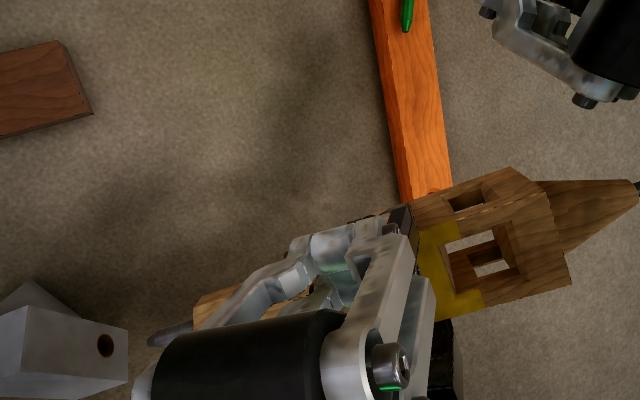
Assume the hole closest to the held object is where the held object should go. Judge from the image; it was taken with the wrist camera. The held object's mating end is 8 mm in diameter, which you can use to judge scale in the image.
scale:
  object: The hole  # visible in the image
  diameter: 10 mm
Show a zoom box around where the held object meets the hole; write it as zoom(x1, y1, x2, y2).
zoom(80, 250, 230, 400)
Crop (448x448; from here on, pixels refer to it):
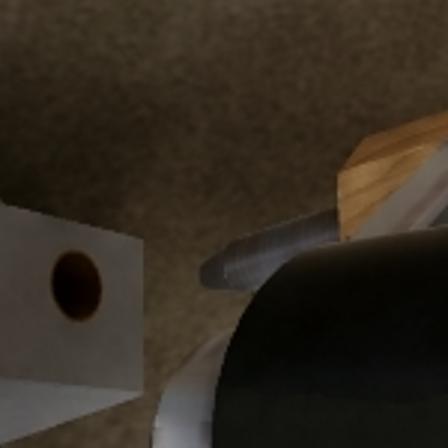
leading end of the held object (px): (206, 275)
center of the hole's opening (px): (77, 285)
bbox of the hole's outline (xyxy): [52, 252, 100, 319]
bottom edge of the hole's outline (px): (85, 318)
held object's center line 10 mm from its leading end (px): (263, 258)
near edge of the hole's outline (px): (53, 293)
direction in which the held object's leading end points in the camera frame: [-0.92, 0.33, 0.22]
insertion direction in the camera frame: [-0.92, 0.36, 0.14]

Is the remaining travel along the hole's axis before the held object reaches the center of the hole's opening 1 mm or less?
no
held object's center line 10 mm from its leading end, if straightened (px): (266, 254)
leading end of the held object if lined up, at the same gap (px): (212, 236)
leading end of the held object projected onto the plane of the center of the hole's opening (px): (68, 325)

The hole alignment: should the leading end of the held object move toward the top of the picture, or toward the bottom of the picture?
up

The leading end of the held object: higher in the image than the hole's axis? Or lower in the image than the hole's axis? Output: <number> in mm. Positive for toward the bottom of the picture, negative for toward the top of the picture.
5.2

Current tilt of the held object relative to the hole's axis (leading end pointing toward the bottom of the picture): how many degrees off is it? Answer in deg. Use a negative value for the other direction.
-2

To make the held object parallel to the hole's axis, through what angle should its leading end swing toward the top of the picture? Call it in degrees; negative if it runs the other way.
-2

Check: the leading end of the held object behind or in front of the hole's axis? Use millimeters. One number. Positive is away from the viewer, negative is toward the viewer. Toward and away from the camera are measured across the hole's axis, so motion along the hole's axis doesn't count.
-3.7

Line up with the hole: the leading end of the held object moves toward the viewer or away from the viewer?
away

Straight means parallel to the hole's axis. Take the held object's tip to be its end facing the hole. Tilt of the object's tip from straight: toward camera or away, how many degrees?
Away, 4°

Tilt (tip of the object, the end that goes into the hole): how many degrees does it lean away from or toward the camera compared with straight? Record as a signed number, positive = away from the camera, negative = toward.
4°
